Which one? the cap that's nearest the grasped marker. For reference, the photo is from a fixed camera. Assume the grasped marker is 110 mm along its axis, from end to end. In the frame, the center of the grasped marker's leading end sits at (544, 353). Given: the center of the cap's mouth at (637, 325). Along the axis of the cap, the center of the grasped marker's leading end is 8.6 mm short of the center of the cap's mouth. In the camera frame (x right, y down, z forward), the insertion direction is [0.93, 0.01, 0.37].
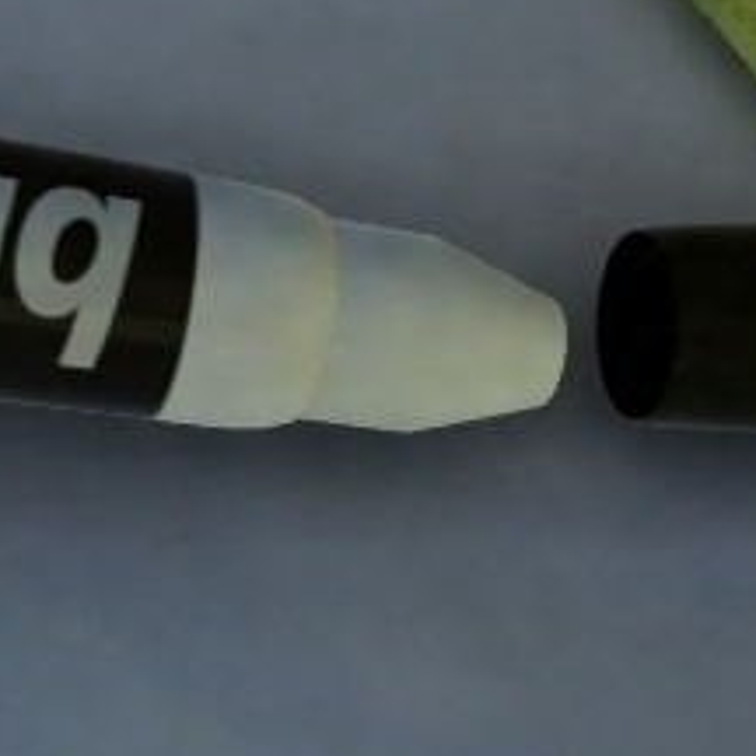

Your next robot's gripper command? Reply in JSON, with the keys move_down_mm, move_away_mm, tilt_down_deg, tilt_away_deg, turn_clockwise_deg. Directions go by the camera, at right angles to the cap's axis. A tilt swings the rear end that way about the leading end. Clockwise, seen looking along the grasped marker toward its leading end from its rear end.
{"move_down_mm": -2.2, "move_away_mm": 1.9, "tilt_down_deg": 8, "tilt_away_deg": 0, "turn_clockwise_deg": 0}
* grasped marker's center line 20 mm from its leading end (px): (286, 313)
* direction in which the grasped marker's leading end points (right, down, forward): [0.92, 0.14, 0.37]
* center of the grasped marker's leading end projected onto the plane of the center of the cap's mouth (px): (648, 354)
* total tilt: 8°
